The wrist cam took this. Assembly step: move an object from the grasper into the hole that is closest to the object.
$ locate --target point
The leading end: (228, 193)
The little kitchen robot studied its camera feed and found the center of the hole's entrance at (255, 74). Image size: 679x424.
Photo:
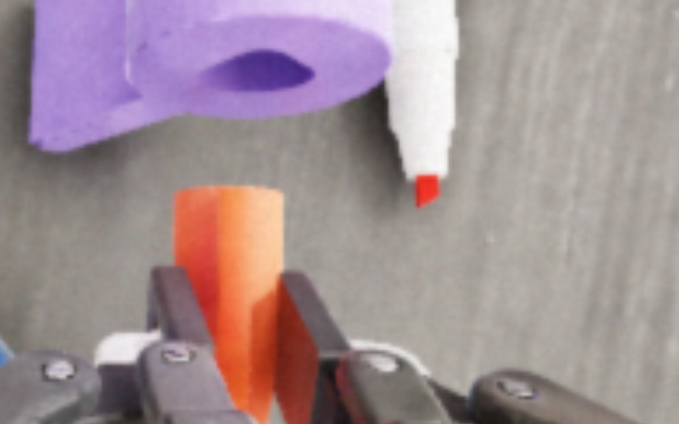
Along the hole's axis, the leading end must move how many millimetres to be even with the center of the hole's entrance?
26 mm
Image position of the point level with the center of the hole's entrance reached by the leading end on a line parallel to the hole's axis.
(228, 75)
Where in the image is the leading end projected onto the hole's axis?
(256, 193)
